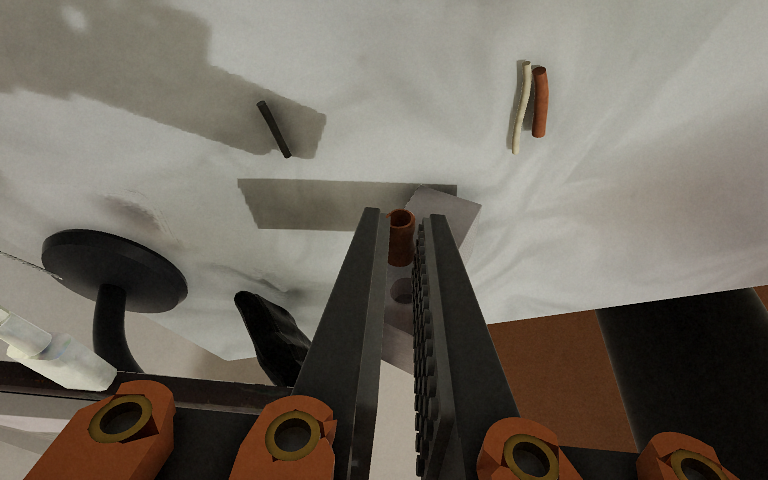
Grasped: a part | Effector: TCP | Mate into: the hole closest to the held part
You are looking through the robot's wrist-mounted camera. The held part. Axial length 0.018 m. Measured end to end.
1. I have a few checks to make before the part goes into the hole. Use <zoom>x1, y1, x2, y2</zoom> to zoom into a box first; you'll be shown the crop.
<zoom>350, 200, 480, 330</zoom>
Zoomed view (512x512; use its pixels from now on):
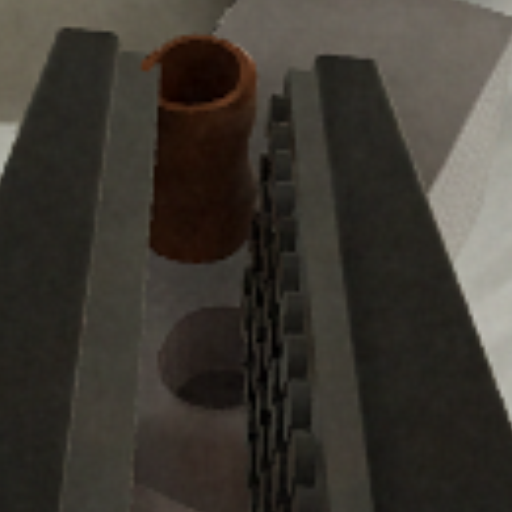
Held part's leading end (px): [200, 228]
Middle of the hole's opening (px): [222, 356]
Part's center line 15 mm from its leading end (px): [197, 96]
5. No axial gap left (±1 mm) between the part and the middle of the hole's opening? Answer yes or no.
No
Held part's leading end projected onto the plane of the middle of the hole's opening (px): [202, 338]
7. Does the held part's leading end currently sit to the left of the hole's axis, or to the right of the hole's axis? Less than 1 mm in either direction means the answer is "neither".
Left
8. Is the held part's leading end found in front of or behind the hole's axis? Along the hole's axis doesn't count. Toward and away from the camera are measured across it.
Behind
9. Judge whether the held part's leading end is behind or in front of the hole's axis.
Behind
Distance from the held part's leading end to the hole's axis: 2.5 mm
